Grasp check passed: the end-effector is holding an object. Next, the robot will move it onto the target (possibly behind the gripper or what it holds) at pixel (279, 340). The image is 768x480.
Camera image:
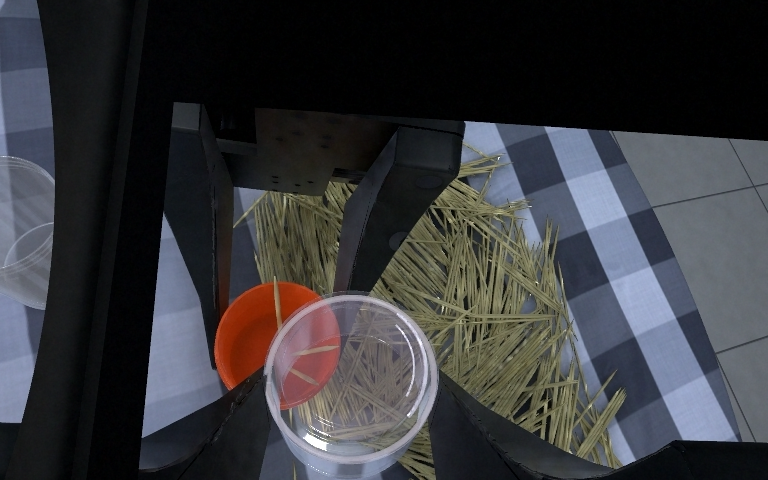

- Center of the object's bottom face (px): [350, 400]
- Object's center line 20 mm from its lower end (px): [351, 379]

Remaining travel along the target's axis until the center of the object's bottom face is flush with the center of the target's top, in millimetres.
Hard to tell when looking along the axis: about 0 to 20 mm. A look from the side would help.
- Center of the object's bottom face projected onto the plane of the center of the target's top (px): [344, 402]
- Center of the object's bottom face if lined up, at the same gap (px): [280, 334]
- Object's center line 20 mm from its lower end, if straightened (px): [360, 396]

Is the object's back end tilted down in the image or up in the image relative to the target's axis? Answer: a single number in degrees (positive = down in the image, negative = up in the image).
-14

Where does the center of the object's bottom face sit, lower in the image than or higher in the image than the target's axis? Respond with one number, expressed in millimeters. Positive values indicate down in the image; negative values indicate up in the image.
20.9

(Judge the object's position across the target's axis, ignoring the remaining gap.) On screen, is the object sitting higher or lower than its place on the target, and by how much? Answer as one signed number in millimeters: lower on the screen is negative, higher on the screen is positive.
-20.9 mm

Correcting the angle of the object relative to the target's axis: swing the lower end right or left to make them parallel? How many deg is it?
8° left
